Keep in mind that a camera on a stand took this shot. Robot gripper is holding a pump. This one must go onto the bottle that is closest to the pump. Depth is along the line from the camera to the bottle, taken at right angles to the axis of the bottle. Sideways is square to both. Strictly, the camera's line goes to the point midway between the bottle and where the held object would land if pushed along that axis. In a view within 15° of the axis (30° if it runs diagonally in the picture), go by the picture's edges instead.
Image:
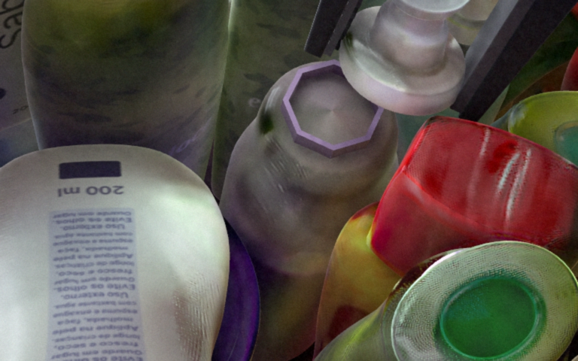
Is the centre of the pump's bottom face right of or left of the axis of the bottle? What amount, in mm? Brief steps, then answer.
Lower end at (399, 71), bottle at (333, 103)
Gap along the axis ≈ 23.3 mm
Pushed straight on, it lands at (380, 114)
Its miss has a component of 47.2 px right
Scale that way ≈ 3.87 px/mm
Offset = 47.2 / 3.87 = 12.2 mm
Answer: right, 12.2 mm
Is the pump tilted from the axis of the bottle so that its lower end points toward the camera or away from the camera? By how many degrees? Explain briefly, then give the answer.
If it were straight, the pump would be seen about 31° from end-on
It's seen about 51° from end-on
Its upper end leans 51 - 31 = 20° away from the camera, so its lower end points toward the camera
Answer: toward, 20°
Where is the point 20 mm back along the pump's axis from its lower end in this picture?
(424, 9)
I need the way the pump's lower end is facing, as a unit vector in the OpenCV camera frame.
[-0.25, 0.67, 0.70]
